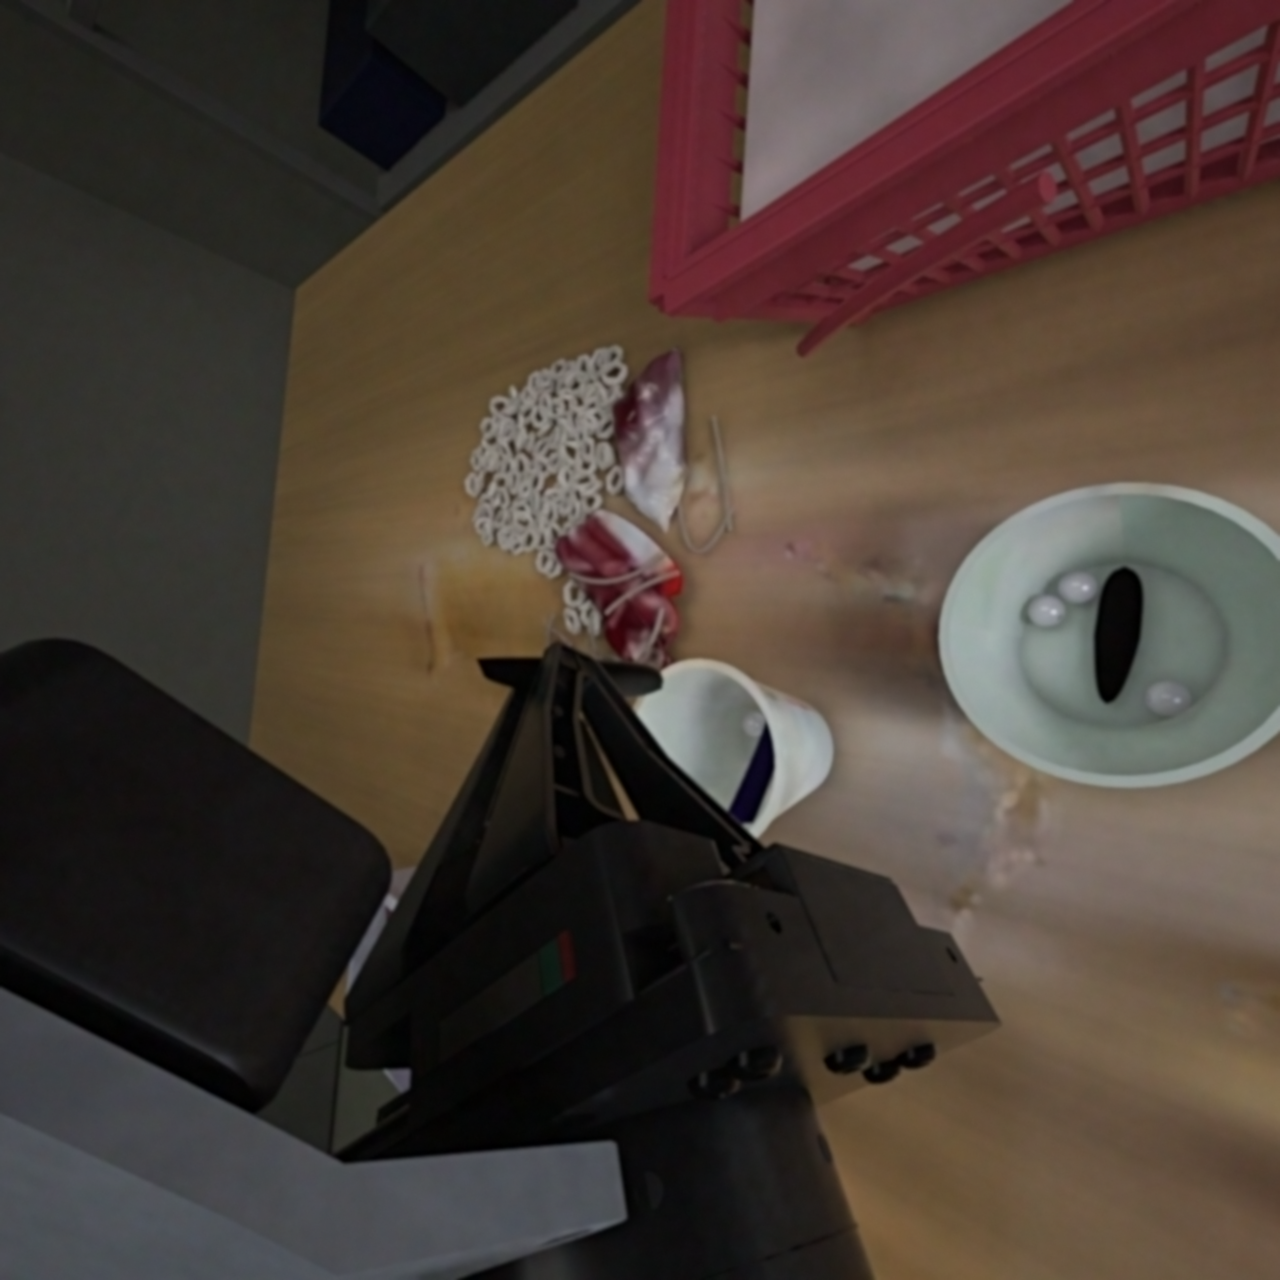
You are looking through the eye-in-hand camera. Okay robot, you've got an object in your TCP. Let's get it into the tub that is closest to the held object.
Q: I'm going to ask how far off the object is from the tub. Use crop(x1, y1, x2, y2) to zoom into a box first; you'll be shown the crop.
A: crop(460, 340, 1070, 950)
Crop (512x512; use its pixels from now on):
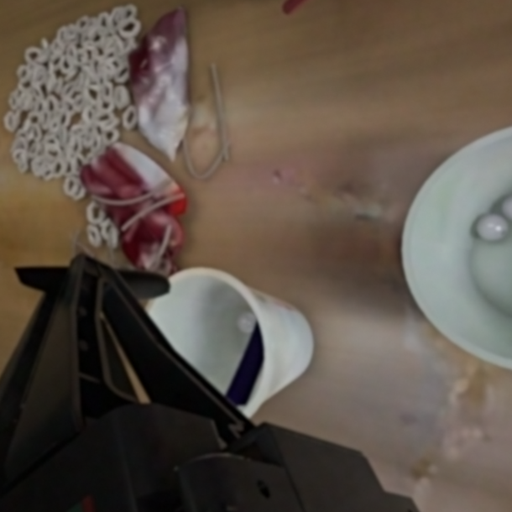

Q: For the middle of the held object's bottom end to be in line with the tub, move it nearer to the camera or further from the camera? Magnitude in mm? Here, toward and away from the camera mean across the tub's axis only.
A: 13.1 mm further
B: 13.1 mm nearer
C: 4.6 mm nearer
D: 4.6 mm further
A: A

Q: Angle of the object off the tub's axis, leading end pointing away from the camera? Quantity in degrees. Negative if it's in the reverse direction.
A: 5.5

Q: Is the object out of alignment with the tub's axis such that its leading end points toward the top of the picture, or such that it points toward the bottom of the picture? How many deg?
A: 0.3 degrees down

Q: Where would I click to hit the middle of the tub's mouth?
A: (198, 348)

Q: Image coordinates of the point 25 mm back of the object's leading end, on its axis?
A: (126, 285)

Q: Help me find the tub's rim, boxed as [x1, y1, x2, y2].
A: [143, 274, 264, 426]

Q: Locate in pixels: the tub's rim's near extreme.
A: (265, 349)

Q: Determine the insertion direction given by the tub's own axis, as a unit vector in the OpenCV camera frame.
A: [0.65, 0.08, 0.75]

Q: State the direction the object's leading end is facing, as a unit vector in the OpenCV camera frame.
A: [0.58, 0.09, 0.81]

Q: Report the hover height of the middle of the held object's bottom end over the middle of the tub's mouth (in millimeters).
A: 38.0

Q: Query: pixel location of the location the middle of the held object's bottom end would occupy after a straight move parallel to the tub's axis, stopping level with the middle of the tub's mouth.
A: (219, 290)

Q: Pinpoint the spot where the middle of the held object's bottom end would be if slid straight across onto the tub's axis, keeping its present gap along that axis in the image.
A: (142, 354)

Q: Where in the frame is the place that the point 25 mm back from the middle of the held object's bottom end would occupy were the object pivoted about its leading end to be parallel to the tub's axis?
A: (121, 286)
